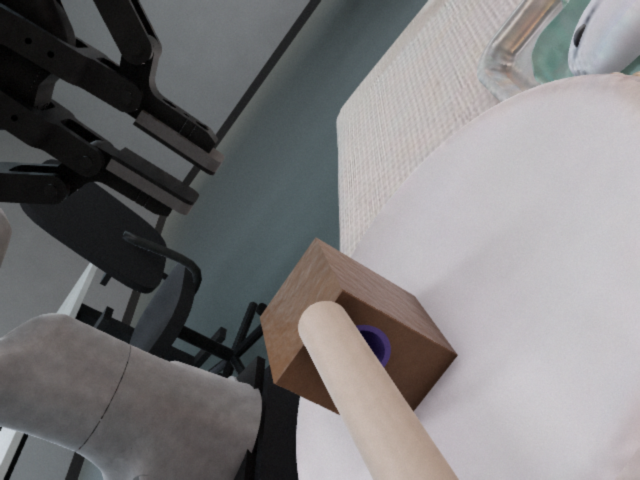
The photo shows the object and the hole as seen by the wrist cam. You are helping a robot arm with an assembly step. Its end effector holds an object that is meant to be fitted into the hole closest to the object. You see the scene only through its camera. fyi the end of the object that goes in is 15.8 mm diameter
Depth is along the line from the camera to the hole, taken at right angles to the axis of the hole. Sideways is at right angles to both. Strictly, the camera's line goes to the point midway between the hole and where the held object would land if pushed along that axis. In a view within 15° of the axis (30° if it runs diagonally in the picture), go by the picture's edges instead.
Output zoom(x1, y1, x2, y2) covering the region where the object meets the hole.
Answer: zoom(200, 230, 440, 470)
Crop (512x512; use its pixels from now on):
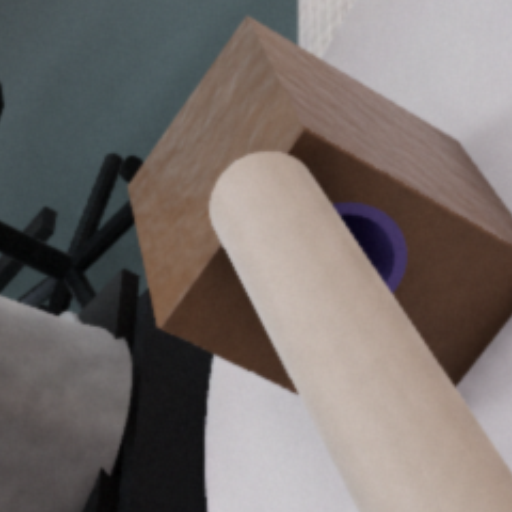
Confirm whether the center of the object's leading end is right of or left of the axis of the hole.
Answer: left
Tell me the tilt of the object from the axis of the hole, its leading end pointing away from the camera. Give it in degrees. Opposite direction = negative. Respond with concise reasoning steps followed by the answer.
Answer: Leading end at (258, 193)
50 mm back along its center line: (386, 412)
If it were straight, that would be at (342, 406)
The difference has a component of 25.2 px away from the camera
At about 7.18 px/mm, that's 25.2 / 7.18 = 3.5 mm
Its back end leans asin(3.5 / 50) = 4° that way, so its leading end points toward the camera
So: -4
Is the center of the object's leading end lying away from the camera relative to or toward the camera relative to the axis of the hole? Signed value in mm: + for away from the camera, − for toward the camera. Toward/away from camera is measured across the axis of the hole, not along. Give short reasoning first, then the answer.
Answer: Leading end at (258, 193), hole at (340, 264)
Gap along the axis ≈ 3.0 mm
Pushed straight in, it lands at (254, 184)
Its miss has a component of 107.3 px toward the camera
Scale that way ≈ 5.76 px/mm
Offset = 107.3 / 5.76 = 18.6 mm
So: -18.6
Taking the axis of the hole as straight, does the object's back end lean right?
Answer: yes
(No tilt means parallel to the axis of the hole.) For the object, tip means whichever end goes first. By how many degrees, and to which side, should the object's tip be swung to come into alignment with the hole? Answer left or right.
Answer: 5 degrees, right
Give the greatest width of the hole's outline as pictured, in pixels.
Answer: 112 px
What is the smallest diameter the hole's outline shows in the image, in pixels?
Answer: 94 px
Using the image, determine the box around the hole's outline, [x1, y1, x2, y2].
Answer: [285, 214, 394, 311]
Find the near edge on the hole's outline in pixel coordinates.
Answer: (321, 219)
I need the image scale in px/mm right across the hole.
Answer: 6.6
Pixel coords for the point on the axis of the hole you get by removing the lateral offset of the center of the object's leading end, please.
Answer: (344, 274)
